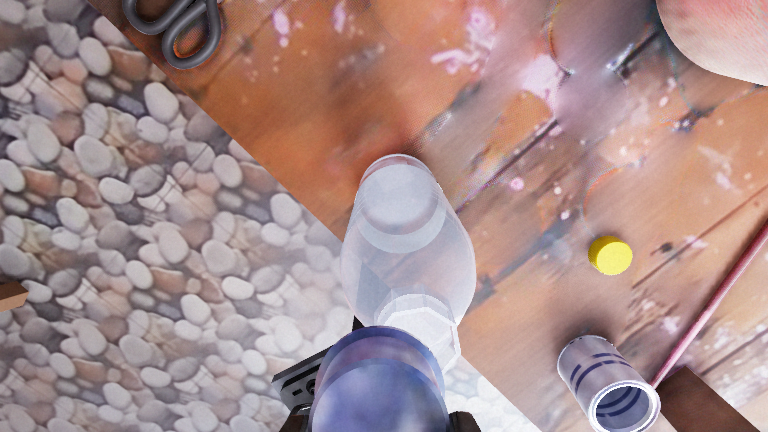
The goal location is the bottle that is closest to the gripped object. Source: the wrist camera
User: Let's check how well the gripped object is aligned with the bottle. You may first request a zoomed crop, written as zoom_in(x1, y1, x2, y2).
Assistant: zoom_in(240, 122, 550, 432)
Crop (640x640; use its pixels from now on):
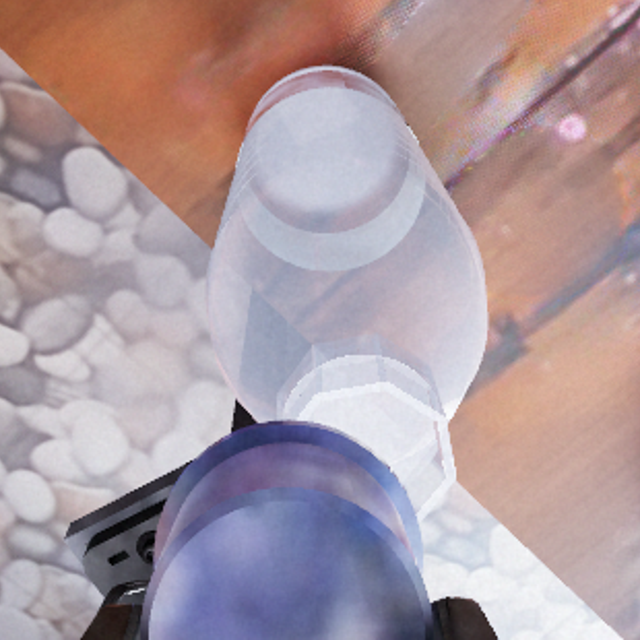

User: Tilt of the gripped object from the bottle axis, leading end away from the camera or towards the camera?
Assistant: Away

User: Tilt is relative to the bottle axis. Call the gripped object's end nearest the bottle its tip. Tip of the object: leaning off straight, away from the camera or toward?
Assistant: Away

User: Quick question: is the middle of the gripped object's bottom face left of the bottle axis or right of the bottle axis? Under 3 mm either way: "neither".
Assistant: Left

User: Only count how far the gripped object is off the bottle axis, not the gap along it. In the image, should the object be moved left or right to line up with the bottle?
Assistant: Right

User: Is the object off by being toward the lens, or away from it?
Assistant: Toward the lens, 2.4 mm.

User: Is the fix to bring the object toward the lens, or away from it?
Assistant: Away from the lens, 2.4 mm.
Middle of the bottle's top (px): [366, 463]
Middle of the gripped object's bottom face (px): [288, 551]
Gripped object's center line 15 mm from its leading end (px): [287, 612]
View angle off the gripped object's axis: 24°
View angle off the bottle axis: 34°
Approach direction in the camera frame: [0.00, -0.28, 0.96]
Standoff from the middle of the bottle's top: 21.6 mm
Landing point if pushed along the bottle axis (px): [290, 452]
